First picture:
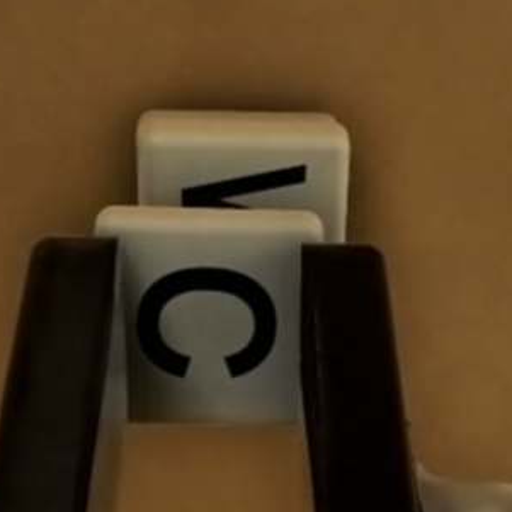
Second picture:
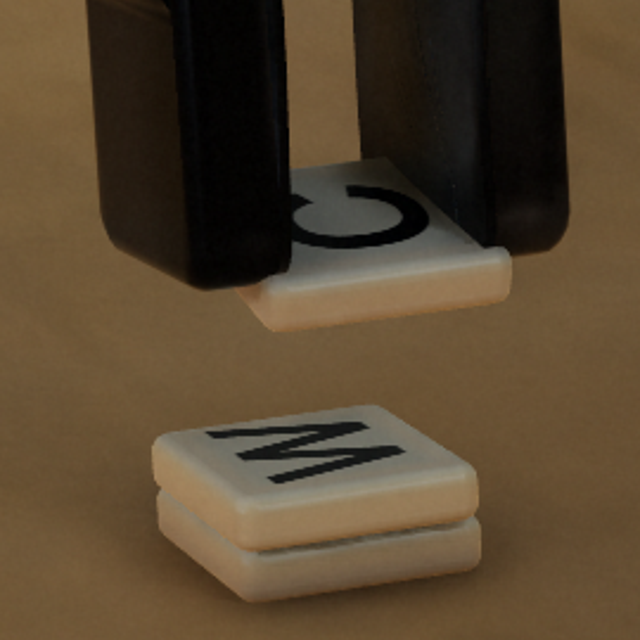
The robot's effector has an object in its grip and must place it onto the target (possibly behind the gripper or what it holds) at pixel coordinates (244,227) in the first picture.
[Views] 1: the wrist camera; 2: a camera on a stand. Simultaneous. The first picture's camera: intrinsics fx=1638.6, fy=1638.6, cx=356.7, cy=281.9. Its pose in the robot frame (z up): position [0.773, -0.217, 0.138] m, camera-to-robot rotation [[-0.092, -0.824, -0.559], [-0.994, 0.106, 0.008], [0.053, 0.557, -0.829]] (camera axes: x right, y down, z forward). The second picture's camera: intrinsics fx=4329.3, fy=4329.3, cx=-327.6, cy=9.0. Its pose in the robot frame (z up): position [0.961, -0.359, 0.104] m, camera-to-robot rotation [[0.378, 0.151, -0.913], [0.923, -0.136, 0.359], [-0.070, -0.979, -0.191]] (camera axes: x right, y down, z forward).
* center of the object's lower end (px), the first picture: (208, 308)
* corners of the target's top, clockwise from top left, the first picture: (140, 135), (351, 140), (341, 312), (144, 309)
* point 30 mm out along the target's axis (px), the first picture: (243, 432)
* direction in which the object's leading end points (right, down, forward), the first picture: [-0.07, -0.37, 0.93]
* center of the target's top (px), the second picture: (310, 448)
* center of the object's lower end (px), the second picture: (343, 266)
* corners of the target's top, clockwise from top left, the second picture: (145, 432), (379, 398), (483, 465), (237, 502)
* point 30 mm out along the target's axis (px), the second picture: (293, 48)
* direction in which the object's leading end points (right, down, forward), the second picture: [0.02, 0.92, 0.39]
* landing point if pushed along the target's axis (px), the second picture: (350, 443)
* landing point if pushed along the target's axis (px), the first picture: (211, 225)
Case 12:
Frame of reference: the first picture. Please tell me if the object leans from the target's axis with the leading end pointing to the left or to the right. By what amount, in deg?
left, 0.1°
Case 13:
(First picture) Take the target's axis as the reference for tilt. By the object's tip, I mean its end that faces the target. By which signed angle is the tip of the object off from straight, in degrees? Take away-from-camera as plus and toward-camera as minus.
+11.9°
